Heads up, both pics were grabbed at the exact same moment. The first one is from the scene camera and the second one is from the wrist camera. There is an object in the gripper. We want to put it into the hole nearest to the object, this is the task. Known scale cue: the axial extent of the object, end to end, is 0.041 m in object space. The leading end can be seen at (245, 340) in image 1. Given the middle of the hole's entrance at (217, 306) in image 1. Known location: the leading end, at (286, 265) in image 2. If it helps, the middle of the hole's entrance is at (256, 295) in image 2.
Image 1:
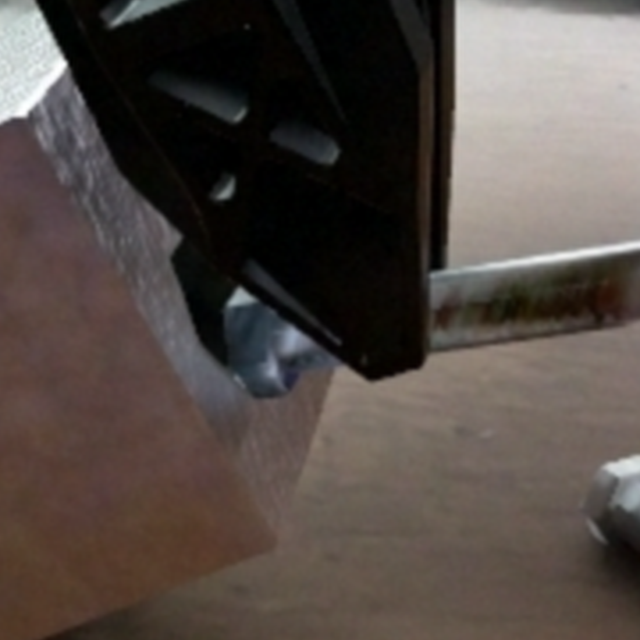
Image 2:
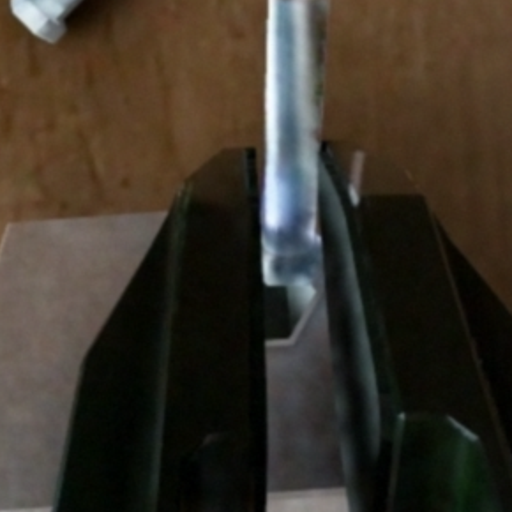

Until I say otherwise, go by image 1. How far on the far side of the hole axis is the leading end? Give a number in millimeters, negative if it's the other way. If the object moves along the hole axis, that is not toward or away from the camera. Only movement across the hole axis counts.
-3.5
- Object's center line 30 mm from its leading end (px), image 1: (543, 296)
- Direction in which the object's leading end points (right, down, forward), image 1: [-0.92, 0.12, 0.38]
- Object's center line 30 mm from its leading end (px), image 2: (296, 72)
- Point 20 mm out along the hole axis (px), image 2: (243, 192)
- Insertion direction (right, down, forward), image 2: [0.08, 0.81, 0.58]
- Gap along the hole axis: 2.6 mm
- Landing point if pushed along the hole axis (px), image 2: (287, 277)
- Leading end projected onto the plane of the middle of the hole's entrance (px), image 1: (222, 350)
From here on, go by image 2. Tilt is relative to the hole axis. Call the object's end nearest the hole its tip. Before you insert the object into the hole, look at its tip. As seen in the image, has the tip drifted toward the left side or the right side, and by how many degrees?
The left side, 7 degrees
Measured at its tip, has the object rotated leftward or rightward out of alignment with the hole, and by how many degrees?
Leftward, 7°
